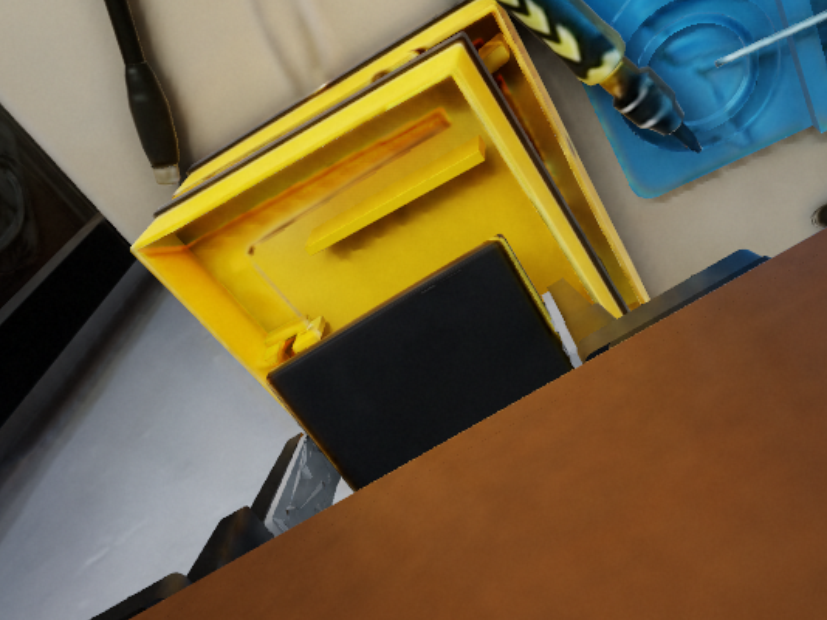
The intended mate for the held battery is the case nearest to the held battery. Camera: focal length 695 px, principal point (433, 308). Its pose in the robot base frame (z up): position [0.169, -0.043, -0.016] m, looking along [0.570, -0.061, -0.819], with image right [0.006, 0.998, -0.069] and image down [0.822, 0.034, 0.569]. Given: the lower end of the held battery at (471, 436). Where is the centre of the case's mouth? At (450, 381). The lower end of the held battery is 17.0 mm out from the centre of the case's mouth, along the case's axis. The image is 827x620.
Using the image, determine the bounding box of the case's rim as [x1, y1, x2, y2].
[138, 54, 710, 573]
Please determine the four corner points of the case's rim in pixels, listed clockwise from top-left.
(138, 252), (447, 54), (710, 490), (451, 573)
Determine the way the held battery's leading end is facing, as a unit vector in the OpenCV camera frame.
[-0.06, -0.38, 0.92]
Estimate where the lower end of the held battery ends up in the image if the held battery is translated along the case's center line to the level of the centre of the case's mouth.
(473, 393)
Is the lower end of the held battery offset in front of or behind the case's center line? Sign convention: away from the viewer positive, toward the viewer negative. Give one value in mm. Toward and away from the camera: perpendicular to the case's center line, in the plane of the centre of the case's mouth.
3.7
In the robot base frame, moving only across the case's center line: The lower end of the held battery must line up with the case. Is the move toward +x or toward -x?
-x
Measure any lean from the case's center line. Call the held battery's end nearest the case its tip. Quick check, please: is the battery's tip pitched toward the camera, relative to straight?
No
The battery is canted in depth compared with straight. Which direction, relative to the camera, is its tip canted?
Away from the camera
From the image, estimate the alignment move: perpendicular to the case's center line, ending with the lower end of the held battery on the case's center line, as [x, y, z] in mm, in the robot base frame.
[-3.9, -6.5, 0.0]
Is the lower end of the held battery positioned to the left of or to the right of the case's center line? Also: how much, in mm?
6.6 mm right
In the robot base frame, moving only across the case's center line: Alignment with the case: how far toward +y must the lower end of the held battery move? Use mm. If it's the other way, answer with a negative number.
-6.5
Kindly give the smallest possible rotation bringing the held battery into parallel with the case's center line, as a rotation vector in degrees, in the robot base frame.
[7, 13, 0]
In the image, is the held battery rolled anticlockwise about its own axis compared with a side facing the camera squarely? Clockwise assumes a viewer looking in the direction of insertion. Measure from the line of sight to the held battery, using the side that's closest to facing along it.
Yes
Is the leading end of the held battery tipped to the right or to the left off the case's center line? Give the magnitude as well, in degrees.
7° left
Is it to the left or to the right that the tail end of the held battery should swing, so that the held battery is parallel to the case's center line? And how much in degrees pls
7° left
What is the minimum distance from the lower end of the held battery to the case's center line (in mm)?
7.6
